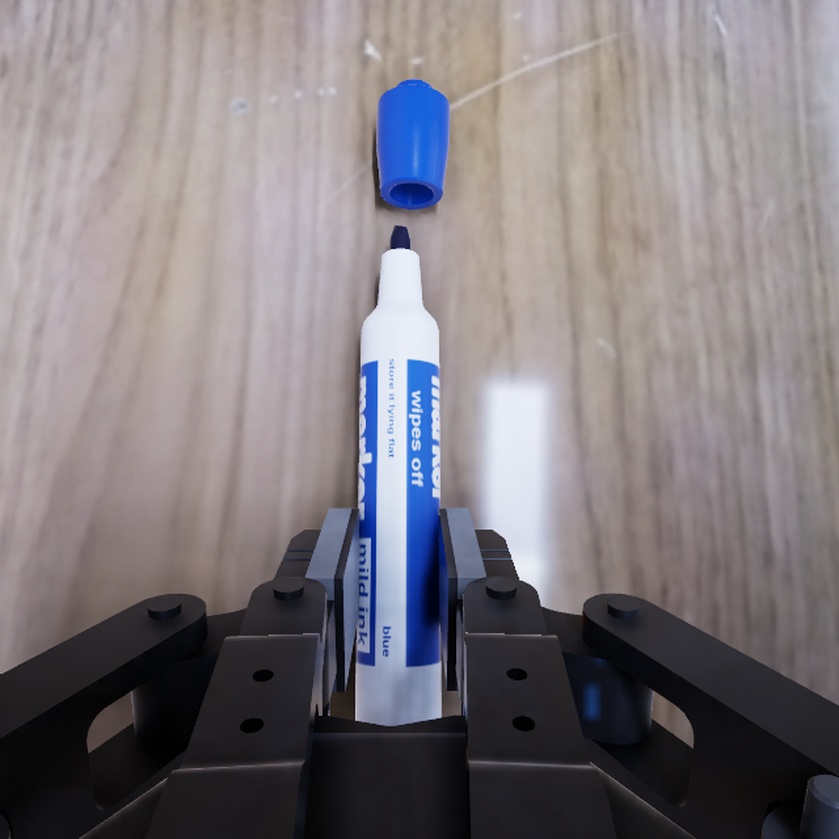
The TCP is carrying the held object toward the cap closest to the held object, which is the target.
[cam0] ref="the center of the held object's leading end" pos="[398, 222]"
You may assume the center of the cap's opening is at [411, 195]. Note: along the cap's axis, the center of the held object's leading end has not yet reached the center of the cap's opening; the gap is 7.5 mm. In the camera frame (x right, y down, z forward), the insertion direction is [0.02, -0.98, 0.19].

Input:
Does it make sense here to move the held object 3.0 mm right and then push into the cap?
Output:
Yes. It's already straight, so go ahead.
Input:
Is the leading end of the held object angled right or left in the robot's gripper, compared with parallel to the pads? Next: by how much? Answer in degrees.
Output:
0°
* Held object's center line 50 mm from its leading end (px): [397, 428]
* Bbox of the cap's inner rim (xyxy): [390, 183, 433, 205]
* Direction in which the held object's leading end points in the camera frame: [0.00, -0.98, 0.18]
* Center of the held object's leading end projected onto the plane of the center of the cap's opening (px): [399, 194]
